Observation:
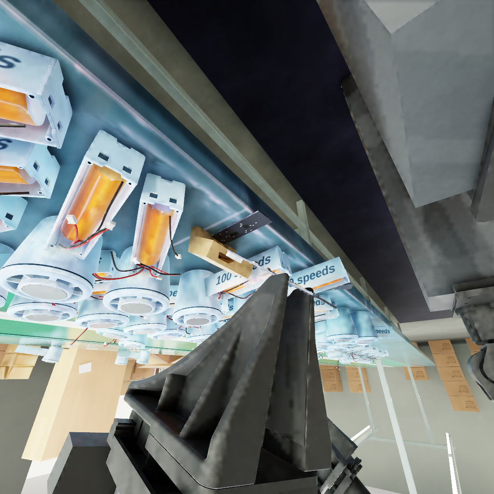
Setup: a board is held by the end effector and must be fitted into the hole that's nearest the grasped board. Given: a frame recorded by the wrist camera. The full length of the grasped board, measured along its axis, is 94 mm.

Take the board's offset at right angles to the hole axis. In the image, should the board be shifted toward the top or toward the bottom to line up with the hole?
Toward the bottom
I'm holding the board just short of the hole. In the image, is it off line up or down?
up
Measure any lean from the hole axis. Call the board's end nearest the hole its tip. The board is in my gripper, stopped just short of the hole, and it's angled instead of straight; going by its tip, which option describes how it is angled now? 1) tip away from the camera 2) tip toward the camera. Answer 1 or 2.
1
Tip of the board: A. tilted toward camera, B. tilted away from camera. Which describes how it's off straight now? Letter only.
B
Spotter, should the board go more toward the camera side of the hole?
No
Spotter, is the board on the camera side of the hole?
Yes
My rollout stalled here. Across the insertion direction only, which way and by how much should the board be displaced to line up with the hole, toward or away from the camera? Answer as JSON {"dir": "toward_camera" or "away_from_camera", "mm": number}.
{"dir": "away_from_camera", "mm": 5.3}
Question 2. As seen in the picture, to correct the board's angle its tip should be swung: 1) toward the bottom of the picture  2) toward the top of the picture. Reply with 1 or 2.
1
